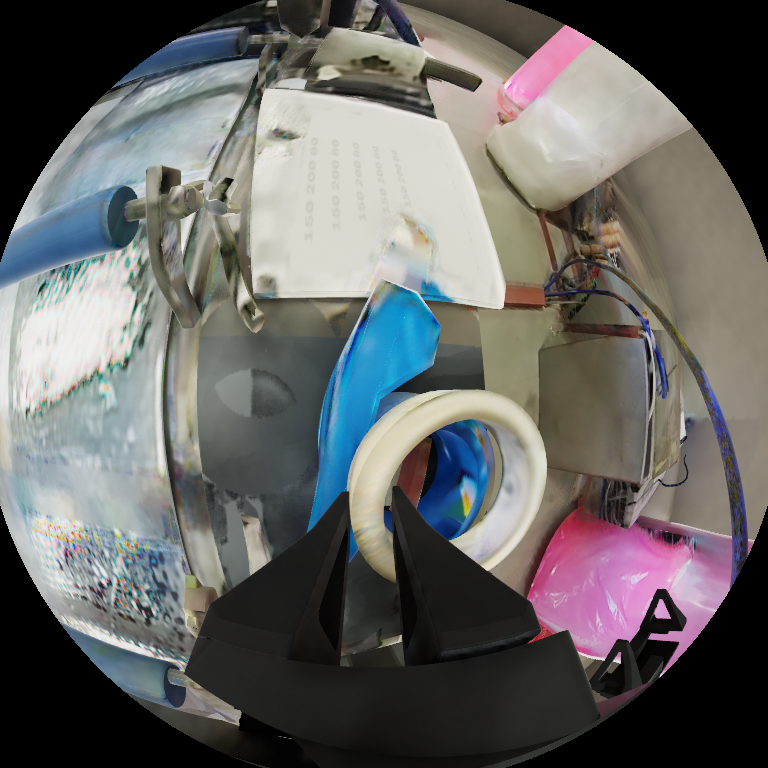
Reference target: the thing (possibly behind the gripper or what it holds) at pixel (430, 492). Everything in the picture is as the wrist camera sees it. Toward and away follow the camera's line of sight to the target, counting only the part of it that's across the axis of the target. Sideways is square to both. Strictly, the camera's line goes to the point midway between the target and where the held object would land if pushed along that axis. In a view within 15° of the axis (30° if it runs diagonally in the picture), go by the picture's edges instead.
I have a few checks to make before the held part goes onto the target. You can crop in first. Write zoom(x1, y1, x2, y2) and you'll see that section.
zoom(280, 270, 640, 630)
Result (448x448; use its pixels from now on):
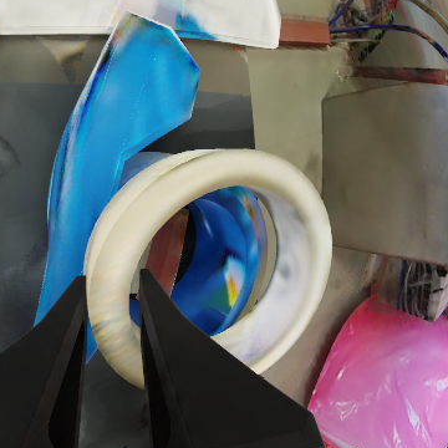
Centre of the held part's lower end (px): (205, 266)
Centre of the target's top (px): (187, 276)
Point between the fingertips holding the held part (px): (113, 285)
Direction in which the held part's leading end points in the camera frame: [-0.26, 0.01, 0.96]
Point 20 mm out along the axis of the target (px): (209, 290)
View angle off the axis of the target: 33.0 degrees
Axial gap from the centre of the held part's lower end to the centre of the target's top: 16.4 mm
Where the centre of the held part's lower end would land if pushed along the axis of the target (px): (187, 257)
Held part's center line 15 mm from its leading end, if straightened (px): (225, 276)
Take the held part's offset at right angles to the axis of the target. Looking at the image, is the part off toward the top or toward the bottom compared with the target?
It's off toward the top of the image.
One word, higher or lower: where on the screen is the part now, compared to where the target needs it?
higher
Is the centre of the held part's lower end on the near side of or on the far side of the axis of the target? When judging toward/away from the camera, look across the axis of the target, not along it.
Near side
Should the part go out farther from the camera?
Yes
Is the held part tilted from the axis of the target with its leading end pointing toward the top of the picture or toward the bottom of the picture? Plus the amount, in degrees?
3.9 degrees up
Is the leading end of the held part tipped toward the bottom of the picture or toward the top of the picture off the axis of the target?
Up
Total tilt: 3.9 degrees
